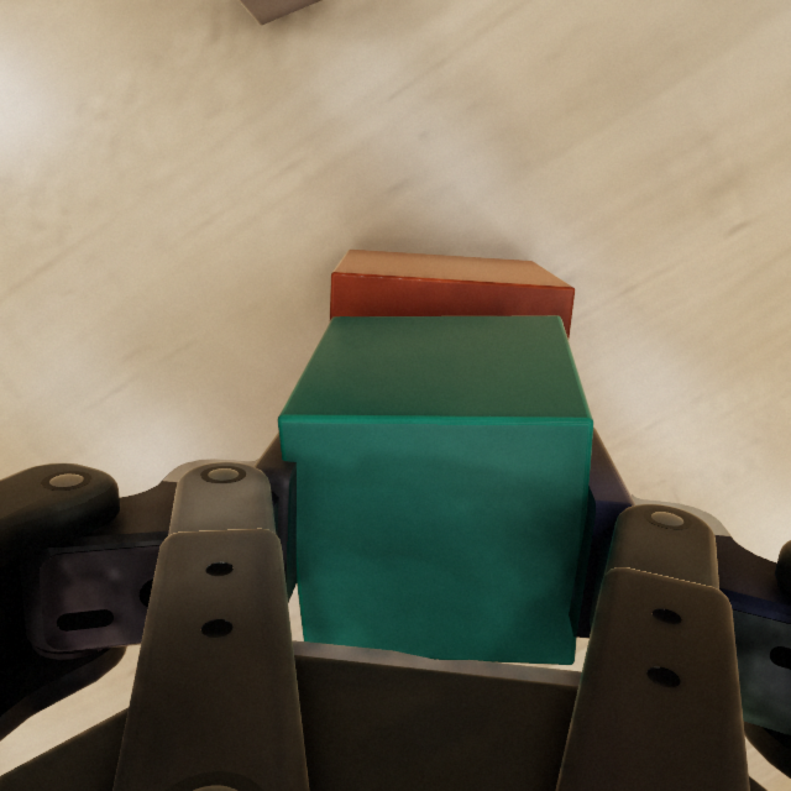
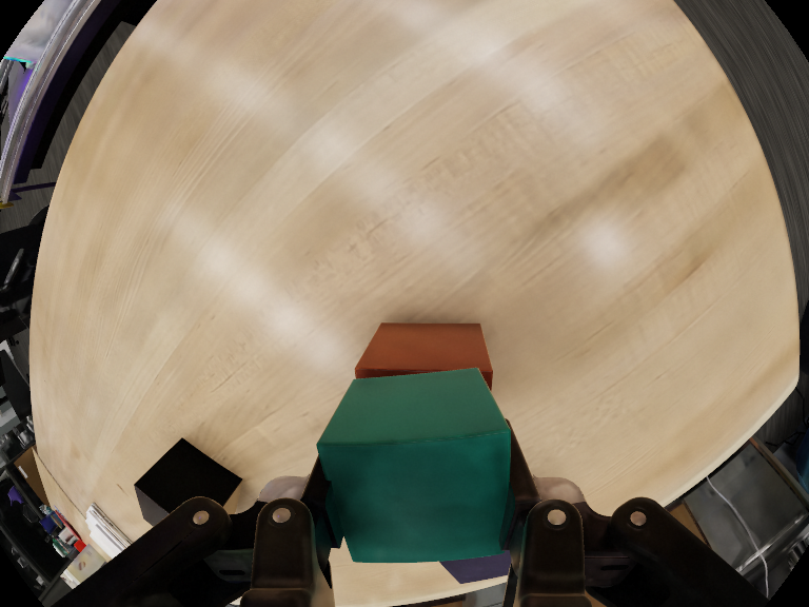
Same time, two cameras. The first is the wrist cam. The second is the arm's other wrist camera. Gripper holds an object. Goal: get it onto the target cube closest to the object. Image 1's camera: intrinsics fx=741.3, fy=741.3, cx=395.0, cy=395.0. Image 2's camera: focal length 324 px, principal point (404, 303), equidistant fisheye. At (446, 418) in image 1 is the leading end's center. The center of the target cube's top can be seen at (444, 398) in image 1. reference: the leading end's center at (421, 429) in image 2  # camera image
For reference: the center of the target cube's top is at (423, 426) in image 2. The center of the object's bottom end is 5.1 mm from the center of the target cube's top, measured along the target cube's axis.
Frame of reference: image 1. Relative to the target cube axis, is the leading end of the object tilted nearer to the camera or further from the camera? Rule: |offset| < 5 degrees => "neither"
Nearer
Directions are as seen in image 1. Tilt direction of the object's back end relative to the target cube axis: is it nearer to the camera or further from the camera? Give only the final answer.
Further
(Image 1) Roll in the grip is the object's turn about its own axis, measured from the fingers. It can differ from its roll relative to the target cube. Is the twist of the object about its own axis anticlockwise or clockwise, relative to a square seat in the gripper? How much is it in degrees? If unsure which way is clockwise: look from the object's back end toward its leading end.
Anticlockwise, 5 degrees
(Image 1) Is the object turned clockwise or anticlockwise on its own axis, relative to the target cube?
Anticlockwise
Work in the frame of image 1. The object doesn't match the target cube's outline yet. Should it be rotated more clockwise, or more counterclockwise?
It should be rotated more clockwise.
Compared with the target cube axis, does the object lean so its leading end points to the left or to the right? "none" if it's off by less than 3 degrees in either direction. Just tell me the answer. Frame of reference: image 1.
Right
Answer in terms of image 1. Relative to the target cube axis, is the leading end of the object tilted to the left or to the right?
Right
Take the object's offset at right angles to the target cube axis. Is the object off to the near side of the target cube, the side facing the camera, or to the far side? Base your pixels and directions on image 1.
far
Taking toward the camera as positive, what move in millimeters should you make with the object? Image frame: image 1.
3 mm
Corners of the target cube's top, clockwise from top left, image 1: (329, 271), (577, 286), (548, 514), (321, 501)
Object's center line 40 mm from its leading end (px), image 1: (438, 532)
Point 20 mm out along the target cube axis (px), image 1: (450, 429)
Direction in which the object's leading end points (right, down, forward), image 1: [0.09, -0.42, 0.90]
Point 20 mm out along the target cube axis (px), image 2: (418, 461)
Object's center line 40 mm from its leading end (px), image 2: (419, 500)
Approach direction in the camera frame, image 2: [0.13, -0.28, 0.95]
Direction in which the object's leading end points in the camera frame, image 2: [0.06, -0.13, 0.99]
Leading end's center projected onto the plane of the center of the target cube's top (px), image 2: (422, 421)
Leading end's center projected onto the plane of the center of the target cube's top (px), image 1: (444, 410)
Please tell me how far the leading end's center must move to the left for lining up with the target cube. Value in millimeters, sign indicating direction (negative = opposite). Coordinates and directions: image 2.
-1
